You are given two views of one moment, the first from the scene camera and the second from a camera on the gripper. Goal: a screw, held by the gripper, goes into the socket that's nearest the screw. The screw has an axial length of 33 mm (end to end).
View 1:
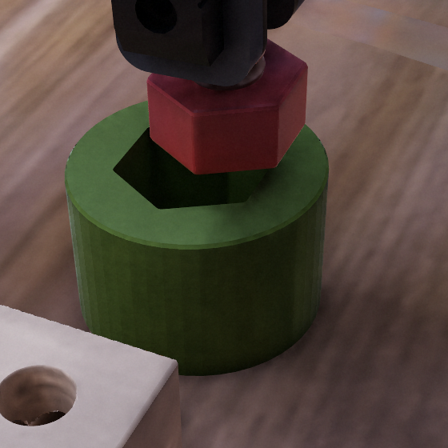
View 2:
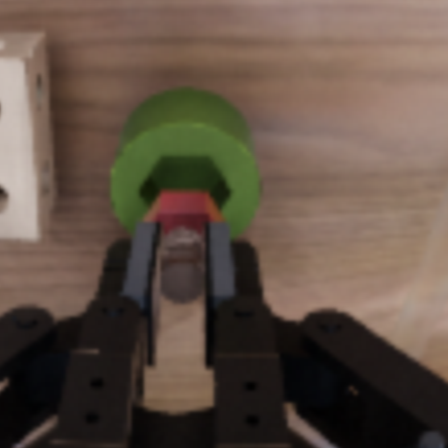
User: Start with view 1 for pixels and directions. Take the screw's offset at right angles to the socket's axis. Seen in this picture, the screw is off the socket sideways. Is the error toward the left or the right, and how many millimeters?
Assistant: Toward the right, 5.7 mm
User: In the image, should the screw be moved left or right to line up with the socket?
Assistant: Left
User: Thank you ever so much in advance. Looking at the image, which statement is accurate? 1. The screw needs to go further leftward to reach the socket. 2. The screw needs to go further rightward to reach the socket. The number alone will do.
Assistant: 1
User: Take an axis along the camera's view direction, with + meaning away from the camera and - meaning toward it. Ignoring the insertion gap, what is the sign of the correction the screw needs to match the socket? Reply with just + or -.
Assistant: +
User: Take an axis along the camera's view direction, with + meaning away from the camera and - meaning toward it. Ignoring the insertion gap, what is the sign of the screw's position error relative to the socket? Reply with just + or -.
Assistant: -
